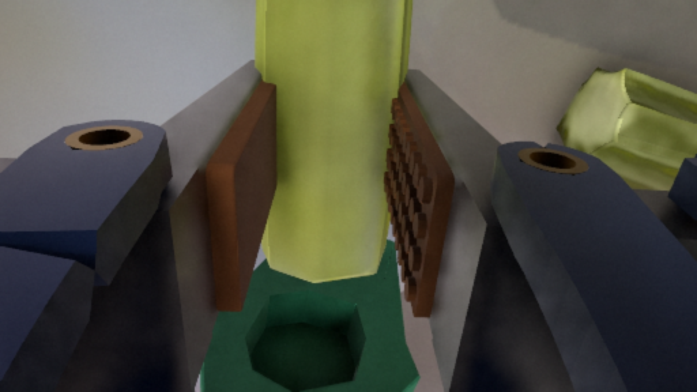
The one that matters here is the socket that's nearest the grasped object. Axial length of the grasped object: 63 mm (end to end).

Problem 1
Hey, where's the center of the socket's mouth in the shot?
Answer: [307, 337]
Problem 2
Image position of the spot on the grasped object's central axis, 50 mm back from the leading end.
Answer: [337, 31]
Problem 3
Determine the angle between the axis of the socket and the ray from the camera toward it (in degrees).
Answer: 35.9°
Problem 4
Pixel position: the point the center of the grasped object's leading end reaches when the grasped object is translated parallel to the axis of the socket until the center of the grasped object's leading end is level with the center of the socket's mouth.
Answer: [307, 328]
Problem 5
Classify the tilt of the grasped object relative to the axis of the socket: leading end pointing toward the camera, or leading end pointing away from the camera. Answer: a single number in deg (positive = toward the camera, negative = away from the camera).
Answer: +11.6
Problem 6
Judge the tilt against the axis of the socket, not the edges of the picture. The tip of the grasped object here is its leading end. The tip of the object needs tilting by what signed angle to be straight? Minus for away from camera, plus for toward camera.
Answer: -11.6°
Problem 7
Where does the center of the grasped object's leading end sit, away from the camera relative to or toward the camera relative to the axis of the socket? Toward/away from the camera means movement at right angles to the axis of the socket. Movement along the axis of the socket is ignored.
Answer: Away
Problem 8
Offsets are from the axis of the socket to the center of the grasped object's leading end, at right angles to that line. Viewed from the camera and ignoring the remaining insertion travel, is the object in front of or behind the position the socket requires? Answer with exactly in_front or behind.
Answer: behind
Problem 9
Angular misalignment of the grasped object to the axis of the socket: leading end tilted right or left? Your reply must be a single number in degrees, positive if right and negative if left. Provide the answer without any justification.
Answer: +7.8
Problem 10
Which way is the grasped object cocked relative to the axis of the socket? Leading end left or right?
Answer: Right
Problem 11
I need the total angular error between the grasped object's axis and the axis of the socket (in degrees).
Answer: 14.0°
